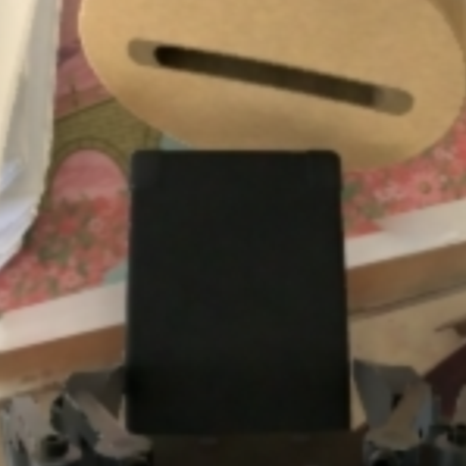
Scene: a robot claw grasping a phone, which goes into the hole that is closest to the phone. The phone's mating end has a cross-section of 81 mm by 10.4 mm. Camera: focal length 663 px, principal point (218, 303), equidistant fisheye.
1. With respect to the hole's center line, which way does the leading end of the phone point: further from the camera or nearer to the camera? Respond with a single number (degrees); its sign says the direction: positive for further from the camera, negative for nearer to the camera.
-3

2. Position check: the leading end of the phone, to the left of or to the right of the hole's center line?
left

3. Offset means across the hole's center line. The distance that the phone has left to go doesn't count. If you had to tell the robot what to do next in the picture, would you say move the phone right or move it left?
I'd say move it right.

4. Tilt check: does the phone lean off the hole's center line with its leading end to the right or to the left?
left

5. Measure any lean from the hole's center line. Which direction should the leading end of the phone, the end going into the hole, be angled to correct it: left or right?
right

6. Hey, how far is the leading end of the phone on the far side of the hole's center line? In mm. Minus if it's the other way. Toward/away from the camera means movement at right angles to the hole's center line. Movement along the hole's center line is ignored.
32

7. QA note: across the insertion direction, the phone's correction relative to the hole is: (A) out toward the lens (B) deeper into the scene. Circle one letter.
A

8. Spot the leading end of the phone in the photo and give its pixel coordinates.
(235, 149)

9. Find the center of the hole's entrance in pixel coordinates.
(269, 74)

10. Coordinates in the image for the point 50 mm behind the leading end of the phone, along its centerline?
(237, 275)

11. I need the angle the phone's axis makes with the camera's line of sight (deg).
64°

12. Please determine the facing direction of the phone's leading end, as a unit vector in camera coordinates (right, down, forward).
[-0.01, -0.98, 0.22]

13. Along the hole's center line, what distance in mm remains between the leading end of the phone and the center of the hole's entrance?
15 mm

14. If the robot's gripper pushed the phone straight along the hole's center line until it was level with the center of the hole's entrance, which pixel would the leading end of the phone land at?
(243, 117)
